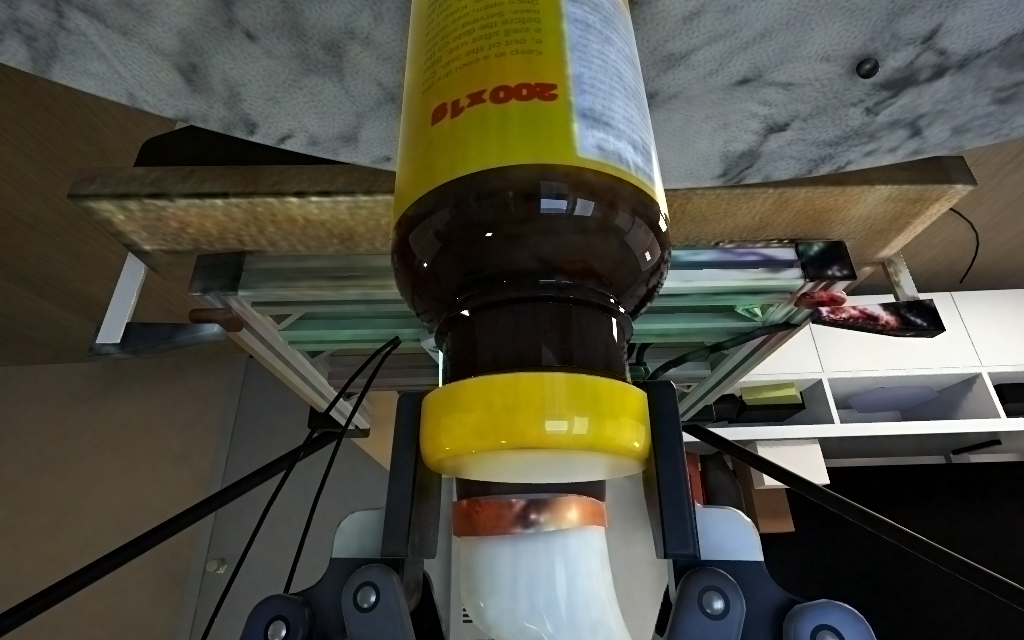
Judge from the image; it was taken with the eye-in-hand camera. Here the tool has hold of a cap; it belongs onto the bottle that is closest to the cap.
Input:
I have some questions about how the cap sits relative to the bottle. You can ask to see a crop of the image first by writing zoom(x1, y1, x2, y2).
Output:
zoom(310, 230, 700, 620)
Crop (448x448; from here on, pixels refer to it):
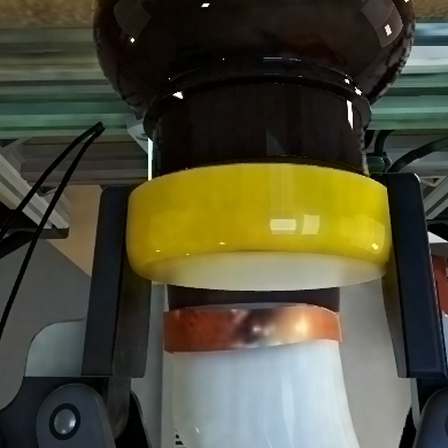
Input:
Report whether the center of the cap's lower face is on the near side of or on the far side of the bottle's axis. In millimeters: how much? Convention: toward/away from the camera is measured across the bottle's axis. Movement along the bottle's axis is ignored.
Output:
Near side, 3.9 mm
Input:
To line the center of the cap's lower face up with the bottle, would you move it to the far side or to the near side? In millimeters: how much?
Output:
Far side, 3.9 mm
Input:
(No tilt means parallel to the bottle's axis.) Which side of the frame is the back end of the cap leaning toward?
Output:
Left
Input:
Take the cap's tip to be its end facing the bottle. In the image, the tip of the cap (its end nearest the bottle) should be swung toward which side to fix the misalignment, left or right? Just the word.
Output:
left
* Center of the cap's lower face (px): [259, 204]
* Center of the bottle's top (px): [259, 193]
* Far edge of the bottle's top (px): [260, 220]
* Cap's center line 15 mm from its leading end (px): [260, 275]
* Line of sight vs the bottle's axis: 74°
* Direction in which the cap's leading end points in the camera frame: [0.01, -0.91, 0.42]
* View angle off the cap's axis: 75°
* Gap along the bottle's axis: 3.5 mm
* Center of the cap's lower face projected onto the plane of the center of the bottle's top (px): [258, 189]
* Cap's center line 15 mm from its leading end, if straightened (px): [262, 275]
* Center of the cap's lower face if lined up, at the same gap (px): [260, 209]
